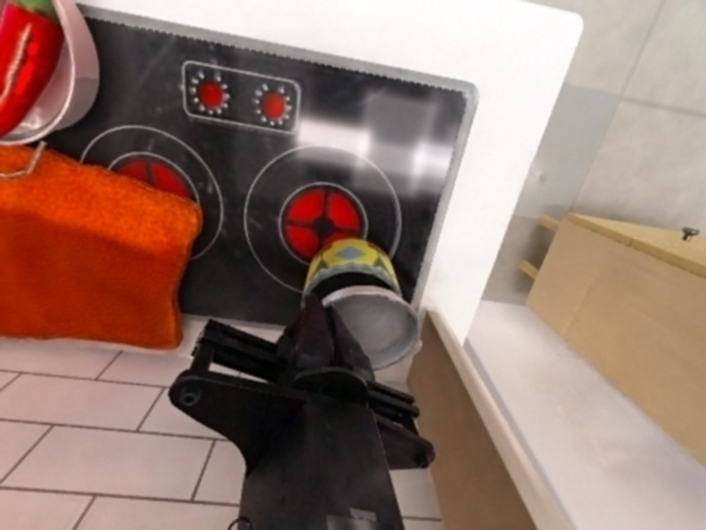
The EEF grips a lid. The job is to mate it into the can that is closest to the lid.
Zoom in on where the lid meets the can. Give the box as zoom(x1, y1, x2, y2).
zoom(230, 180, 460, 410)
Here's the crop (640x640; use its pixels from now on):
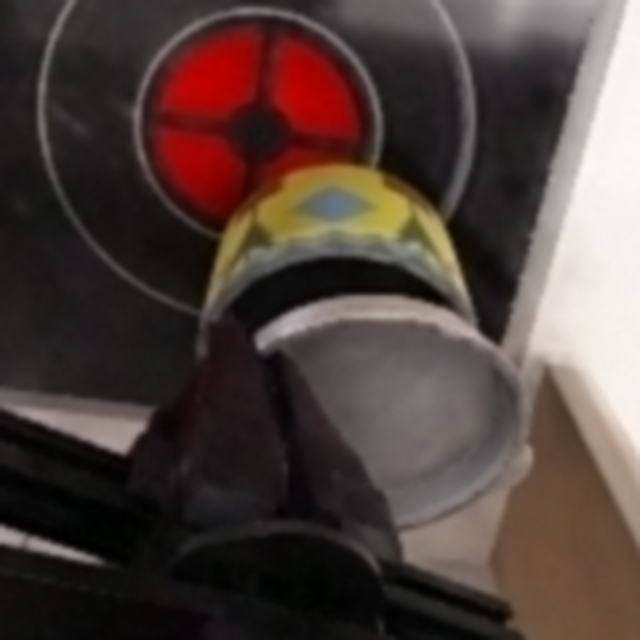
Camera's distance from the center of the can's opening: 18.9 cm
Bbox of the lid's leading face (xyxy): [221, 293, 502, 490]
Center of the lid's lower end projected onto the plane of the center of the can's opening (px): x=361, y=383
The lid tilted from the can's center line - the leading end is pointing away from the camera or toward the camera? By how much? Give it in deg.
13° toward
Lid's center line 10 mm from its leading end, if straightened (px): x=365, y=430
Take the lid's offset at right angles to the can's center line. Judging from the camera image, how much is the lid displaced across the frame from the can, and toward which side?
4.6 mm toward the right
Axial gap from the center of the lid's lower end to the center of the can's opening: 6.6 mm
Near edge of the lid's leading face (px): x=358, y=293
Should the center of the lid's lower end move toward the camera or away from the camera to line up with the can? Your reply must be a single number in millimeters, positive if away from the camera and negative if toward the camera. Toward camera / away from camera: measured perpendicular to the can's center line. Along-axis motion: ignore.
-0.6
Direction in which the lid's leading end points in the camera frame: [-0.05, -0.59, 0.80]
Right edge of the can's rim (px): x=478, y=373
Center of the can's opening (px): x=339, y=382
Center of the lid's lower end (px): x=363, y=401
